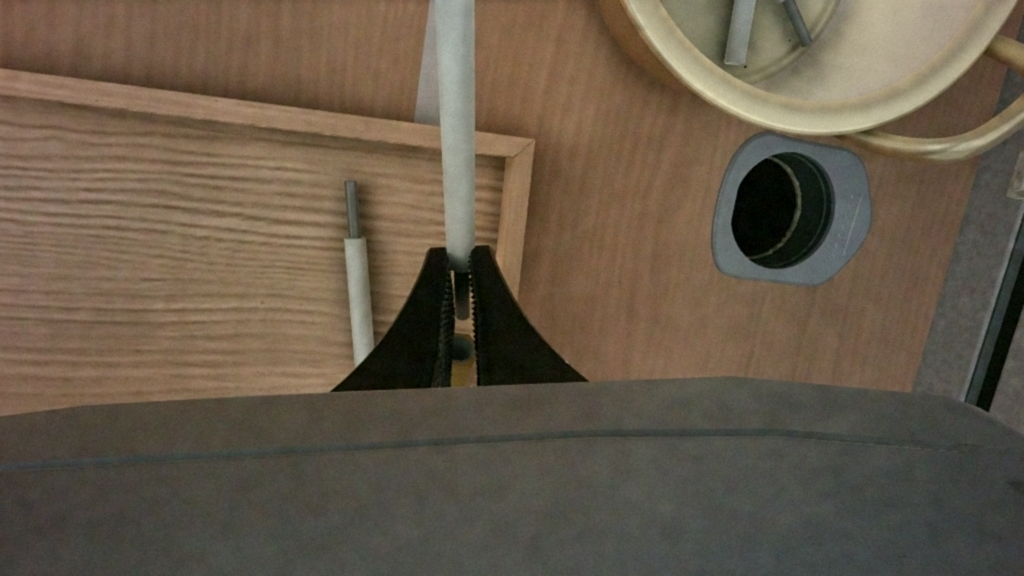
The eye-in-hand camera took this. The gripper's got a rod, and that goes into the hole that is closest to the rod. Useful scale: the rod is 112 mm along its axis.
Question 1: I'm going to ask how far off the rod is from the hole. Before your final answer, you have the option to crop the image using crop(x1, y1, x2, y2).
crop(380, 230, 570, 420)
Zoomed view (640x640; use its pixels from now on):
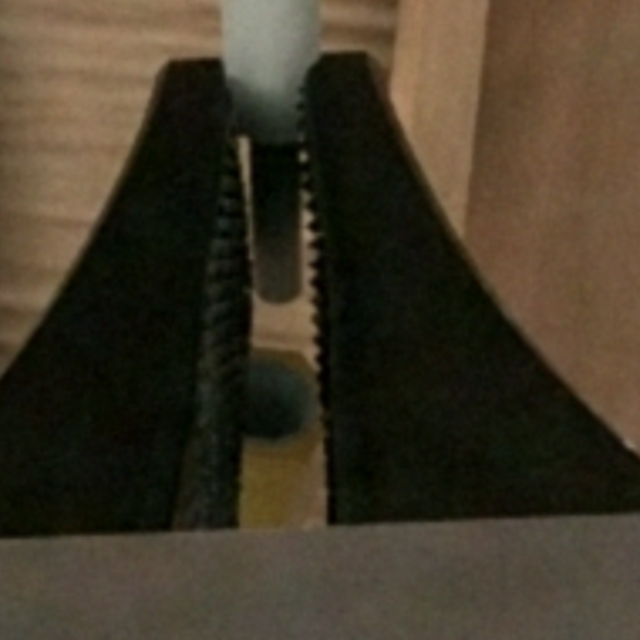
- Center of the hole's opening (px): (262, 400)
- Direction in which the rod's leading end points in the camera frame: [-0.04, 0.71, 0.70]
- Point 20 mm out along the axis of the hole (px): (302, 268)
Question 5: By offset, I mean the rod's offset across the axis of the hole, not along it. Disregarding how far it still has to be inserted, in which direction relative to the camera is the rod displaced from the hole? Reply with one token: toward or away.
toward
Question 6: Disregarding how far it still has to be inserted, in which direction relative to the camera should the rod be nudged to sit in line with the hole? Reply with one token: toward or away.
away
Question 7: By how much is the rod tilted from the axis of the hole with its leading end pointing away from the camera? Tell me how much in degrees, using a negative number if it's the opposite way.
3.1
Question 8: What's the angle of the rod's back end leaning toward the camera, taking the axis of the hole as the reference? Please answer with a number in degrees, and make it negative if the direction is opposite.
3.1
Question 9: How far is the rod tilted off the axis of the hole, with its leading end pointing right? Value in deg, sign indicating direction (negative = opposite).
12.1
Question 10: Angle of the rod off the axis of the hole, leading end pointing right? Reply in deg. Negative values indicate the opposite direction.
12.1
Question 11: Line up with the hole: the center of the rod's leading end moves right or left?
Right
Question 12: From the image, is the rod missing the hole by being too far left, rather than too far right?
Yes
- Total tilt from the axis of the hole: 12.5 degrees
